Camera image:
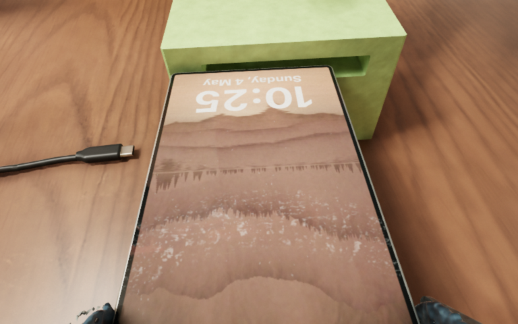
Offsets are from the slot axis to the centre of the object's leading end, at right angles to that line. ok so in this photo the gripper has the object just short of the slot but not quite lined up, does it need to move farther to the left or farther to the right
farther to the right

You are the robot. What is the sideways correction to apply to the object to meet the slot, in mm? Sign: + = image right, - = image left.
+16.1 mm

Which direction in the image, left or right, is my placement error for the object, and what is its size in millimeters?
Left, 16.1 mm

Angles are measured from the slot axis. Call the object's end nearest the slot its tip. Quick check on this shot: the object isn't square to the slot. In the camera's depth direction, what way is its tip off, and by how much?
Away from the camera, 2°
